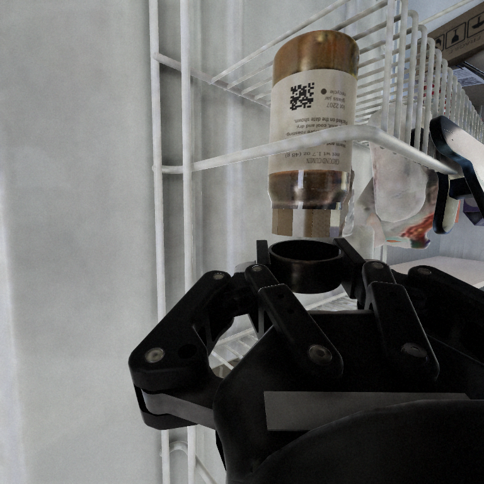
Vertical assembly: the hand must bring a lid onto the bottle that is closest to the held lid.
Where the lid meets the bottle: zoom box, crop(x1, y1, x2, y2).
crop(240, 190, 360, 310)
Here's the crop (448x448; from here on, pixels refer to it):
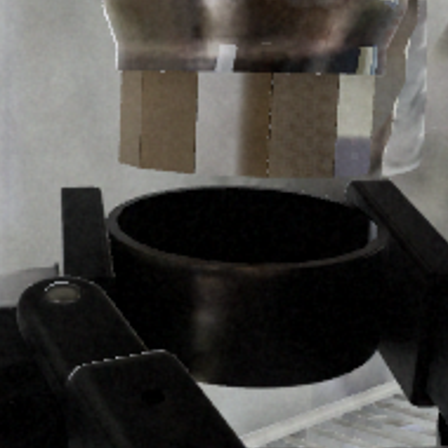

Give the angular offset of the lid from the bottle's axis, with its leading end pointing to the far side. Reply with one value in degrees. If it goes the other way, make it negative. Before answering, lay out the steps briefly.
Leading end at (242, 221)
10 mm back along its center line: (240, 279)
If it were straight, that would be at (239, 282)
The difference has a component of 2.0 px to the far side
At about 1.2 px/mm, that's 2.0 / 1.2 = 1.7 mm
Its rear end leans asin(1.7 / 10) = 10° that way, so its leading end points to the near side
So: -10

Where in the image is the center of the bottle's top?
(241, 166)

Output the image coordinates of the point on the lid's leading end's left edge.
(104, 215)

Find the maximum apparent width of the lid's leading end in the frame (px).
284 px

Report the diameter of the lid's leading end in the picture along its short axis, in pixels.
84 px

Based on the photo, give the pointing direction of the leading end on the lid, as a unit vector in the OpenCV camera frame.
[-0.03, -0.96, -0.27]

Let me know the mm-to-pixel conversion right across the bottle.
6.5

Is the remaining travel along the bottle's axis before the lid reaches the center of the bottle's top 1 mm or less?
no

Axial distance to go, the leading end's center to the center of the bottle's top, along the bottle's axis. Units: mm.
8.8 mm

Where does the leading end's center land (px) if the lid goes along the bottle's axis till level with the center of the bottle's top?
(245, 166)
